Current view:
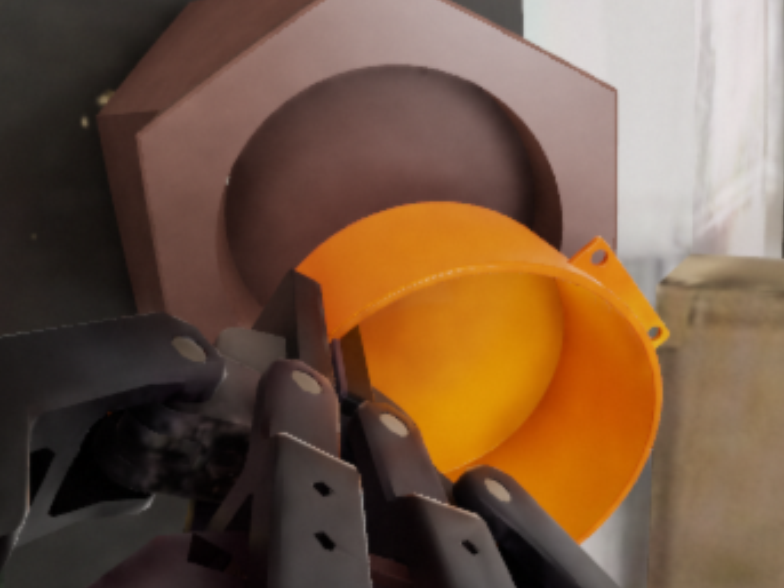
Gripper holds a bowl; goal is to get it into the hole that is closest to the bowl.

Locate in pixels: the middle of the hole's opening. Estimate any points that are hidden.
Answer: [392, 242]

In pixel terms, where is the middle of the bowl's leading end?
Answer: [418, 352]

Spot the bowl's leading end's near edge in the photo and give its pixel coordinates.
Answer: [374, 212]

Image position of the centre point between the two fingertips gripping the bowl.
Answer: [294, 325]

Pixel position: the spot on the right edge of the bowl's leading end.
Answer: [561, 296]

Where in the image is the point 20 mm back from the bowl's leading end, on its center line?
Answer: [441, 397]

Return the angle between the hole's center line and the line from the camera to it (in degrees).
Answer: 18.9°

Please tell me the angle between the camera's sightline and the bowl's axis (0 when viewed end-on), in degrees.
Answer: 33.8°

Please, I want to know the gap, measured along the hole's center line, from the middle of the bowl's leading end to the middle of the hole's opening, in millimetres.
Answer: 13.6 mm

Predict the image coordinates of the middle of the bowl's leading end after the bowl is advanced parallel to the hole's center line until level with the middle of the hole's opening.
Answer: [410, 329]

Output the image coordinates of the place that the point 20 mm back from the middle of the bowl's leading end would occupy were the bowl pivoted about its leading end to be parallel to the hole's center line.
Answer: [430, 391]

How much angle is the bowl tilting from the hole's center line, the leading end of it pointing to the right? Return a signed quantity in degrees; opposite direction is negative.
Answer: -5.7

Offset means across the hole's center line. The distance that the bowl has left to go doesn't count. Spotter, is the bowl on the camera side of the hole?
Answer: No

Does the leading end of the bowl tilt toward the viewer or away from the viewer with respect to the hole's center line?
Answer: toward

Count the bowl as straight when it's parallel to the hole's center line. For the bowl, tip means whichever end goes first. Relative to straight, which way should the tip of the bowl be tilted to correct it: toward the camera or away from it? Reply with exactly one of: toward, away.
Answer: away
